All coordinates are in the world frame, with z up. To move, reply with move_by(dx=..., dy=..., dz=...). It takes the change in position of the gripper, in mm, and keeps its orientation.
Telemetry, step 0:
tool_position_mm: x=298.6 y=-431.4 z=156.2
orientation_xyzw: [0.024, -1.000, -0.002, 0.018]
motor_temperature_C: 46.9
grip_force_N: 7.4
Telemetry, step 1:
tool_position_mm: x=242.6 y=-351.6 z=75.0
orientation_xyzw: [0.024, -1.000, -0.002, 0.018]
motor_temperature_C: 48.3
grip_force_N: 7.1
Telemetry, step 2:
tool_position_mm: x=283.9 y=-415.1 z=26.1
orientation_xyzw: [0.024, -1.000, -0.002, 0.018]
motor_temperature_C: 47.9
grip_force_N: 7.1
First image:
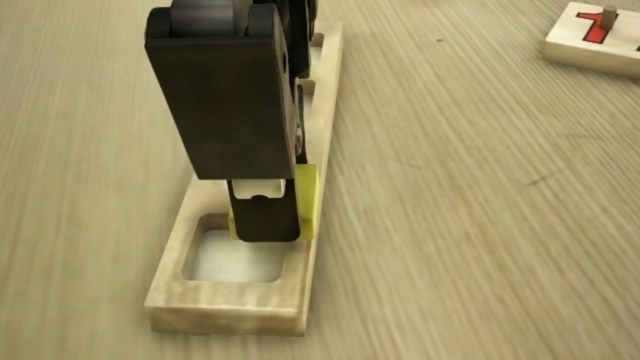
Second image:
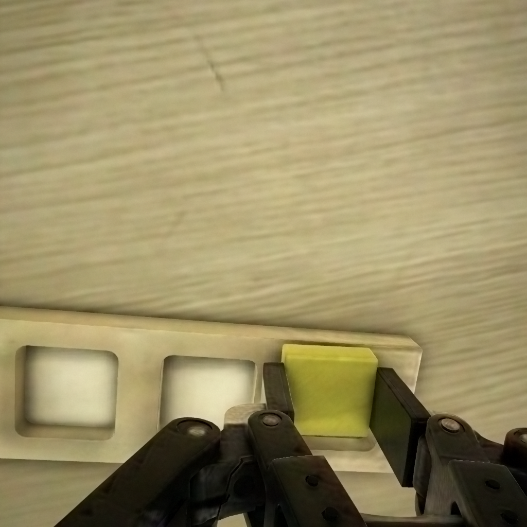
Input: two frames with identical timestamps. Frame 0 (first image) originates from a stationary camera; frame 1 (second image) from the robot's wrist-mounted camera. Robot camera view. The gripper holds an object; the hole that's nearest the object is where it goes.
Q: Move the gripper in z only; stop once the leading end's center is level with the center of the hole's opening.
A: move_by(dx=0.0, dy=0.0, dz=-7.8)
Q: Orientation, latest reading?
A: [0.024, -1.000, -0.002, 0.018]
